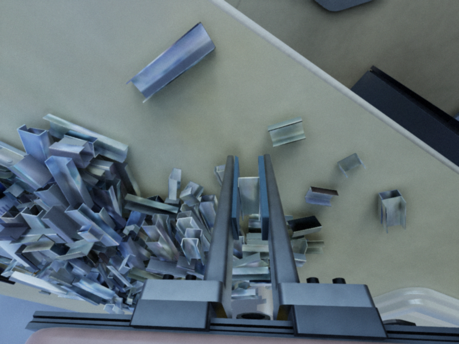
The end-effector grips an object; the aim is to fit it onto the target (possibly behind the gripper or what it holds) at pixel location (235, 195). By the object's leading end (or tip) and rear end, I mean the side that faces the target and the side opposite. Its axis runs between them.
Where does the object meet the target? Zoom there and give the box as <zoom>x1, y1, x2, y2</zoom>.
<zoom>170, 110, 330, 270</zoom>
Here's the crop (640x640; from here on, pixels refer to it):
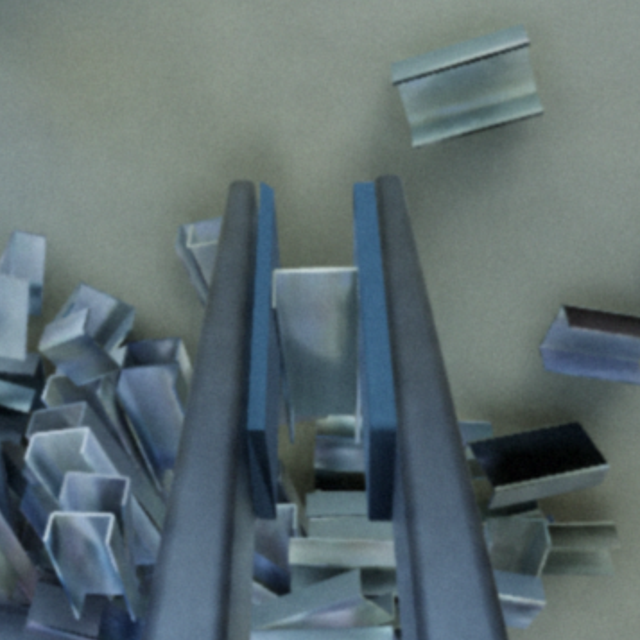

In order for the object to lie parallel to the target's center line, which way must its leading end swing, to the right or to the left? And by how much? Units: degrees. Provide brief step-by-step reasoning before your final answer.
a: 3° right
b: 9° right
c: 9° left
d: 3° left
Leading end at [320, 350]
10 mm back along its center line: [322, 408]
If it were straight, that would be at [319, 398]
The difference has a component of 3.0 px to the right
At about 6.44 px/mm, that's 3.0 / 6.44 = 0.5 mm
Its rear end leans asin(0.5 / 10) = 3° that way, so its leading end points to the left
=> a

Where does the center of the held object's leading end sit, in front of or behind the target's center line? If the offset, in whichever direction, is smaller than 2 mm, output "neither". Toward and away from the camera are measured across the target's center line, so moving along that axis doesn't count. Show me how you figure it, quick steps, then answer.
Leading end at [320, 350], target at [262, 340]
Gap along the axis ≈ 11.0 mm
Pushed straight on, it lands at [321, 303]
Its miss has a component of 40.5 px toward the viewer
Scale that way ≈ 3.93 px/mm
Offset = 40.5 / 3.93 = 10.3 mm
=> in front

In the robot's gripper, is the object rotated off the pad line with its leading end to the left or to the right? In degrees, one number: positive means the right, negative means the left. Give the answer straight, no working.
0

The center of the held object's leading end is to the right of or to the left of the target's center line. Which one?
right

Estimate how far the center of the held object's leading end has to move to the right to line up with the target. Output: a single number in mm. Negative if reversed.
-10.0

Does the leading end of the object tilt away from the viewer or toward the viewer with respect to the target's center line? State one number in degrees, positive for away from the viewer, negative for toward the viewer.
-15

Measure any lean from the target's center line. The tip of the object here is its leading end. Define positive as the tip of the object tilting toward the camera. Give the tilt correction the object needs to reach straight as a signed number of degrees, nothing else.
-15

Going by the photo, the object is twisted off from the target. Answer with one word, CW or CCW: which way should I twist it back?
CCW

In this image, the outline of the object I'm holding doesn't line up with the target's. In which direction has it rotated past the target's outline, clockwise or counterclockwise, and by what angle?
Clockwise, 12°.

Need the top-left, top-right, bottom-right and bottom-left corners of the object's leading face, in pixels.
[270, 269], [361, 266], [357, 411], [290, 412]

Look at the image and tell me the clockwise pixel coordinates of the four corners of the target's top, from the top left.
[184, 248], [258, 234], [328, 419], [266, 427]

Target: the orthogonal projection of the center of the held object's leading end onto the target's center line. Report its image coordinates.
[258, 388]
